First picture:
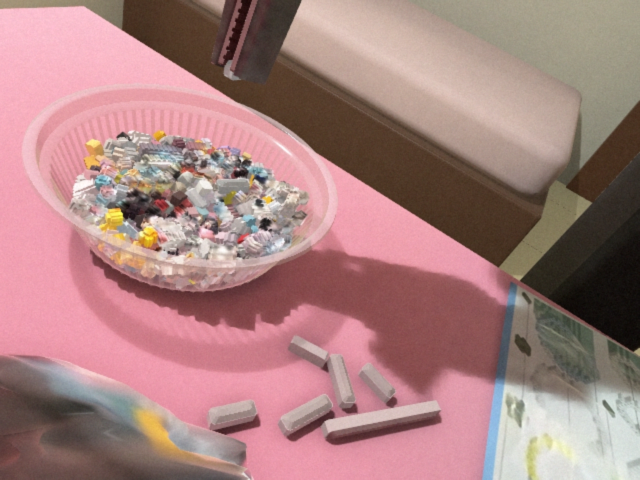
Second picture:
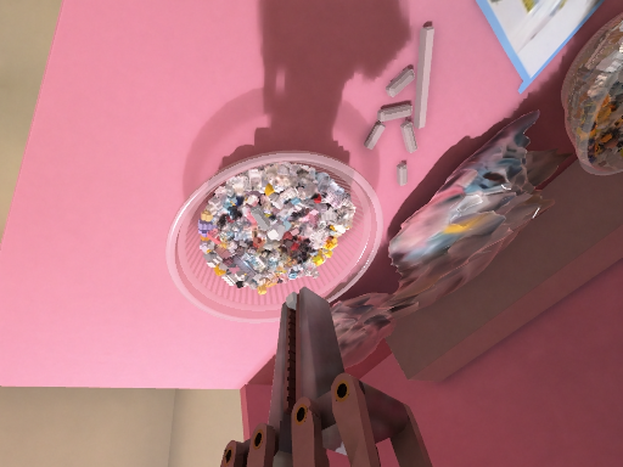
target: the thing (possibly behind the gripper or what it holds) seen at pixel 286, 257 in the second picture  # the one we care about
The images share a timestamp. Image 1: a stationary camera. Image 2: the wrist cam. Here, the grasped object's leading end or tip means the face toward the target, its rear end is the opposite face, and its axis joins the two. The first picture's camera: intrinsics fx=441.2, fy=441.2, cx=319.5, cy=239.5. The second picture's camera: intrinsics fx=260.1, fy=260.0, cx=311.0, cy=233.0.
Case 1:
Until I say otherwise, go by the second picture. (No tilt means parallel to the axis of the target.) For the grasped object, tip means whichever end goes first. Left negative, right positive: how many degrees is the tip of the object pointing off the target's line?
6°
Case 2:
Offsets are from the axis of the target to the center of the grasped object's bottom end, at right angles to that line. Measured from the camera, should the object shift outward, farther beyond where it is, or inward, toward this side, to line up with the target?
Outward
